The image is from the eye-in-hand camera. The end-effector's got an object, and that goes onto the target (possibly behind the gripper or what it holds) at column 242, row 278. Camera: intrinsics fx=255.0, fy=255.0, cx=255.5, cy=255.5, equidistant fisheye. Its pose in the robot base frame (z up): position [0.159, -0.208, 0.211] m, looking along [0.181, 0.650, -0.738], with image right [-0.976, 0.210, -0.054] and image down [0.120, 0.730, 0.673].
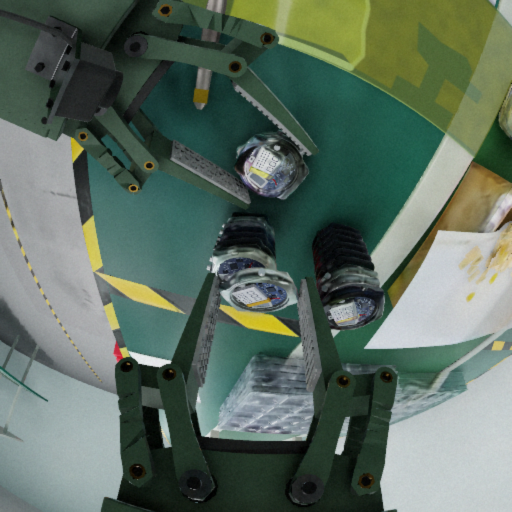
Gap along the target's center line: 5.5 mm
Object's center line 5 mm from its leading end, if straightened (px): (259, 291)
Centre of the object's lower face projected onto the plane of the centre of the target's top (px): (260, 279)
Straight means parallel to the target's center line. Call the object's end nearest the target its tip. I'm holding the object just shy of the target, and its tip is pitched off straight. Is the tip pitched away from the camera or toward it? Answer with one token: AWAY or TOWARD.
TOWARD
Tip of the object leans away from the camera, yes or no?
No
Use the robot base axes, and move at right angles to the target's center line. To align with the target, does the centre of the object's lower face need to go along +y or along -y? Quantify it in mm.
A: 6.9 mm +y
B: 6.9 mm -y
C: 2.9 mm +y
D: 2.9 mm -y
D
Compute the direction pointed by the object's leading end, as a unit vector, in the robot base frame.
[-0.02, -0.16, -0.99]
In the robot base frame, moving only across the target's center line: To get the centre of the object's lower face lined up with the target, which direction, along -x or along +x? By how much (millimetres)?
11.6 mm +x
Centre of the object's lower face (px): (260, 285)
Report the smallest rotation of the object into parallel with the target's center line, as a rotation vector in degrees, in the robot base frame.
[9, -1, 0]
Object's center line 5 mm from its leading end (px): (259, 292)
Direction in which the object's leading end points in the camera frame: [0.04, -0.78, 0.62]
